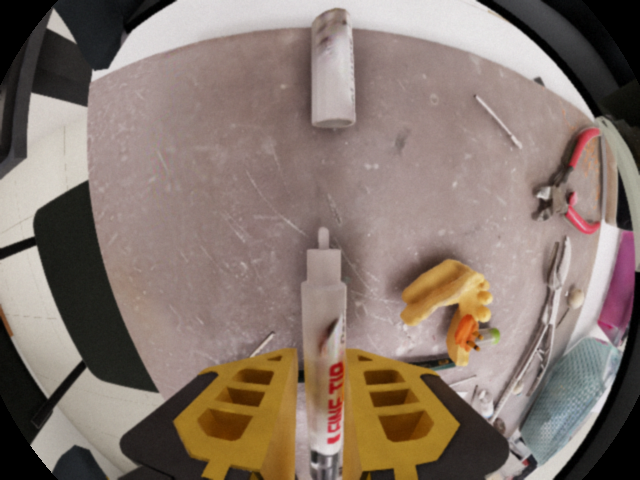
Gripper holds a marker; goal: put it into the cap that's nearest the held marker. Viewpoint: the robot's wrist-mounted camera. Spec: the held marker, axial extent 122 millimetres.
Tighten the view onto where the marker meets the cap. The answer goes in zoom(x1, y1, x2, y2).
zoom(160, 20, 510, 370)
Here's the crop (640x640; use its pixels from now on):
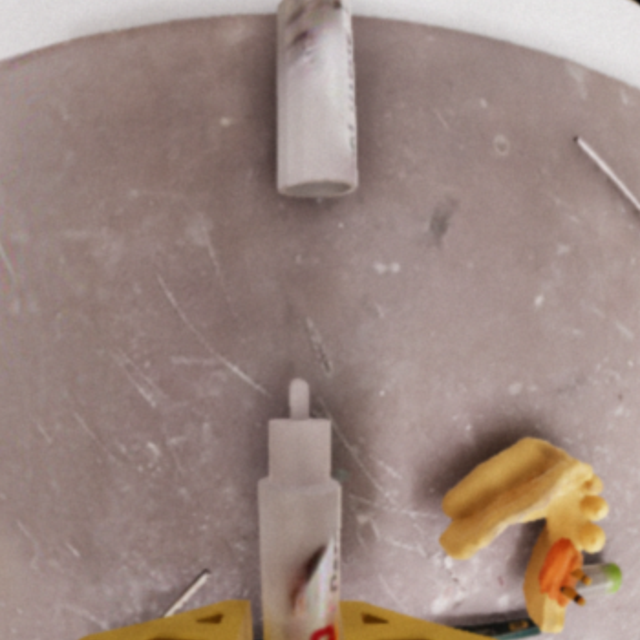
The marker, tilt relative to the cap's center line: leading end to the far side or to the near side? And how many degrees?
Far side, 13°
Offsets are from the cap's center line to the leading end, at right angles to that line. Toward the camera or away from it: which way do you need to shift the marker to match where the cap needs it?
Away
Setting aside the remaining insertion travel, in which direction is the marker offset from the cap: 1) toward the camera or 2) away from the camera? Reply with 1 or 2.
1
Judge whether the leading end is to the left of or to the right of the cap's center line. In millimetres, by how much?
Left, 3.3 mm
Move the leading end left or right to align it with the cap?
Right
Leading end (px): (298,378)
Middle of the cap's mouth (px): (317,188)
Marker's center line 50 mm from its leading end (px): (300,631)
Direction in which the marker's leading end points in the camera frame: [-0.01, -1.00, -0.03]
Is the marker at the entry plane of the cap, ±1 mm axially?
No
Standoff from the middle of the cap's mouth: 35.3 mm
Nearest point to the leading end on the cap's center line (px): (316,370)
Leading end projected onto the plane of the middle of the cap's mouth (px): (299,179)
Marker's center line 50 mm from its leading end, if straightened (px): (297,601)
